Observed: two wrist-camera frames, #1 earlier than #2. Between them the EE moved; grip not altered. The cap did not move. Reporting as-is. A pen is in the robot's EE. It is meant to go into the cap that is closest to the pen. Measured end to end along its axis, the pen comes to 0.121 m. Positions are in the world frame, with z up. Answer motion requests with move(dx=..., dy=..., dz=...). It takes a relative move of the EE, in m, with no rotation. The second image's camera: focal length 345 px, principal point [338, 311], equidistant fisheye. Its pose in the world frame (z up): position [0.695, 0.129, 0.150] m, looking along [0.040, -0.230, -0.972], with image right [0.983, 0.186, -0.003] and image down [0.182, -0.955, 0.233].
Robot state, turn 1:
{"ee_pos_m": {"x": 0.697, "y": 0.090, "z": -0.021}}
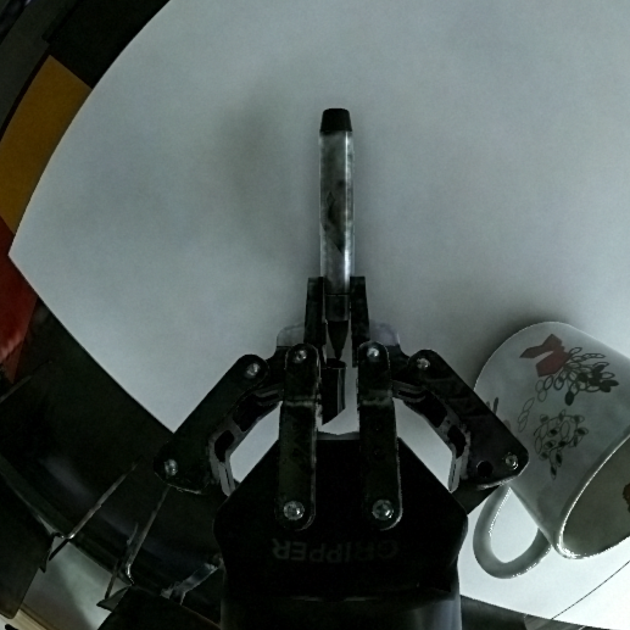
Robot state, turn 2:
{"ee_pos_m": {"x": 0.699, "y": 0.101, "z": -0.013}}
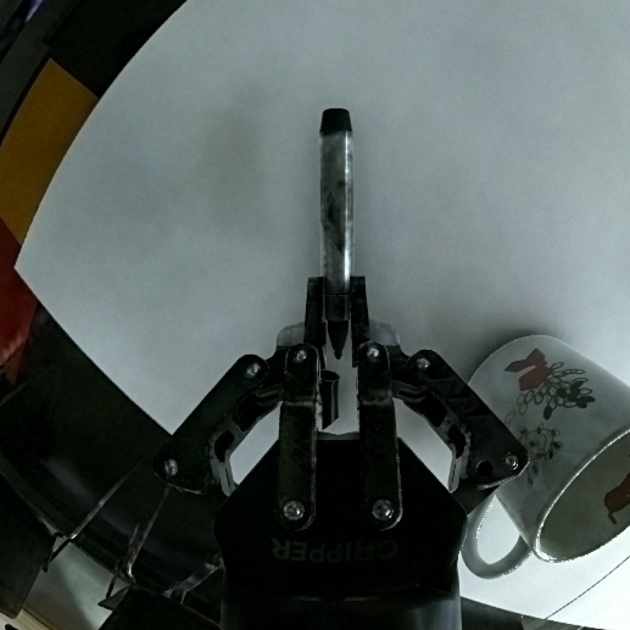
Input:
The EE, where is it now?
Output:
{"x": 0.699, "y": 0.101, "z": -0.013}
